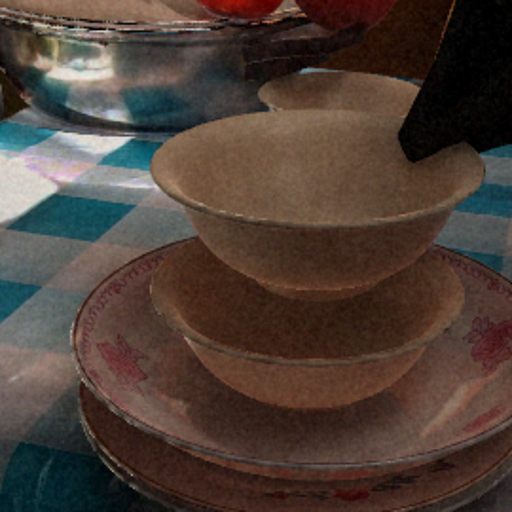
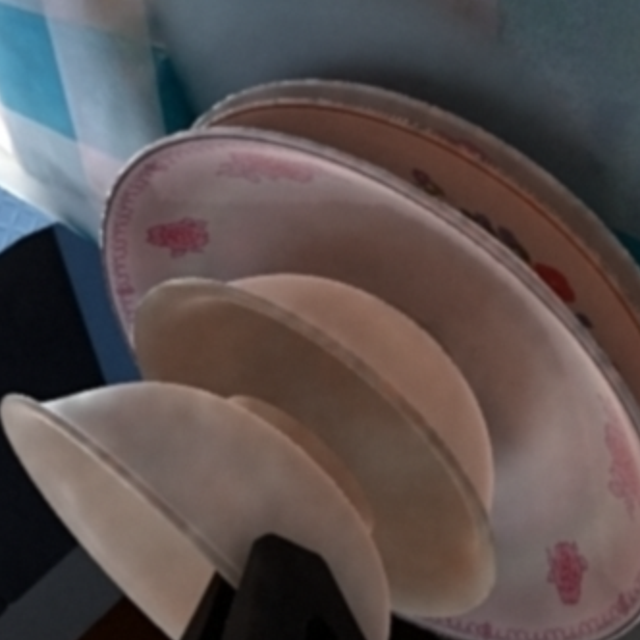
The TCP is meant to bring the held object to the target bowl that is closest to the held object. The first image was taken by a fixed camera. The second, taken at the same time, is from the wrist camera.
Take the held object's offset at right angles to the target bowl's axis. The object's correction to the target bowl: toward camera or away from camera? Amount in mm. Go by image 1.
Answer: Toward camera, 3.5 mm.
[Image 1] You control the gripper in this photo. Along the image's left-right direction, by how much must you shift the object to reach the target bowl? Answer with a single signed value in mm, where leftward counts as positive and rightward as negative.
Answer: +2.8 mm
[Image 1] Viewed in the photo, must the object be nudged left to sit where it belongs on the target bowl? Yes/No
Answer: Yes
